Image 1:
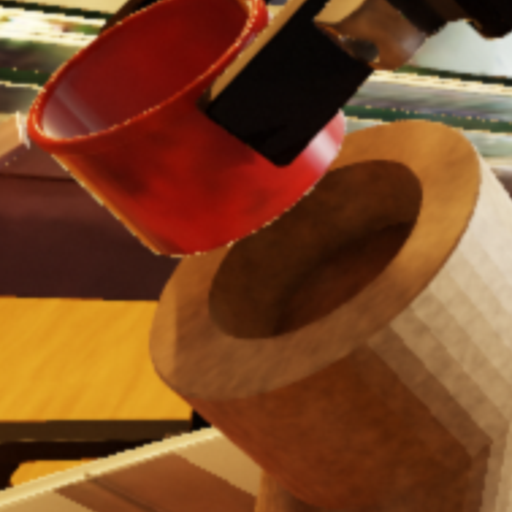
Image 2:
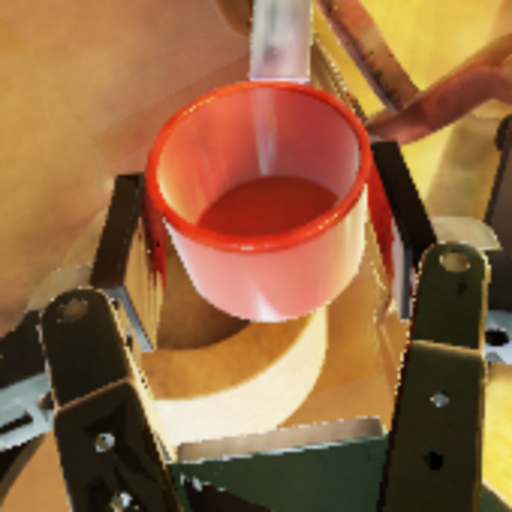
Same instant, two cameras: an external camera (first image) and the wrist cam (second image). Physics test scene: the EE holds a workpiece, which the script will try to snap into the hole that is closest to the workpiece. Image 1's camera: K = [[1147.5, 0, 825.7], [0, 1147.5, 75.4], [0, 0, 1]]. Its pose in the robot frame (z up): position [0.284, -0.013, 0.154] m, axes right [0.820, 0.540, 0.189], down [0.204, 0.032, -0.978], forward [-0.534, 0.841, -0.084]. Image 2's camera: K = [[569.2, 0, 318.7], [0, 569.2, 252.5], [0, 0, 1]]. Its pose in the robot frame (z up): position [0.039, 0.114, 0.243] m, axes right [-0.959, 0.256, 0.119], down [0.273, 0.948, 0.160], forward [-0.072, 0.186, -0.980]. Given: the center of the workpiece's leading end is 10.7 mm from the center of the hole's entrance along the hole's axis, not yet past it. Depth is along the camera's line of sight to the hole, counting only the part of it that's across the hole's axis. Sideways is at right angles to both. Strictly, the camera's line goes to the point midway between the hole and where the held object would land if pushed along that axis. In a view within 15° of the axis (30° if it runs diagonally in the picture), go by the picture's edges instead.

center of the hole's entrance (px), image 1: (316, 243)
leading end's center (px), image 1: (245, 173)
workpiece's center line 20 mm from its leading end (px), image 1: (191, 111)
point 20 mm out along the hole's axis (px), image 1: (261, 182)
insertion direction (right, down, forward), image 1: [0.31, 0.73, 0.61]
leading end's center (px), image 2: (274, 242)
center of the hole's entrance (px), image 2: (191, 271)
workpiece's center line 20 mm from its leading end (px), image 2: (265, 196)
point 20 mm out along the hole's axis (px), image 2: (175, 230)
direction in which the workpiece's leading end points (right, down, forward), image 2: [0.04, 0.56, 0.83]
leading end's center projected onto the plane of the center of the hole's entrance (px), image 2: (277, 264)
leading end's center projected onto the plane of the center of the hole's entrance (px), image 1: (273, 204)
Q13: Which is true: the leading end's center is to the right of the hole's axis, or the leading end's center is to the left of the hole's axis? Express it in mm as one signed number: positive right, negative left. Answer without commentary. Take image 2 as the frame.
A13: 24.8
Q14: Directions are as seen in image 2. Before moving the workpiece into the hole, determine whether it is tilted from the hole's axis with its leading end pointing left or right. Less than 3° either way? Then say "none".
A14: none
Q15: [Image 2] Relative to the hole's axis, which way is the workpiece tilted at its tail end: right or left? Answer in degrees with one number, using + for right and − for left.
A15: -1
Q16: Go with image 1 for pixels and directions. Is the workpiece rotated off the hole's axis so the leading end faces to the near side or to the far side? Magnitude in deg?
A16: 1° to the far side
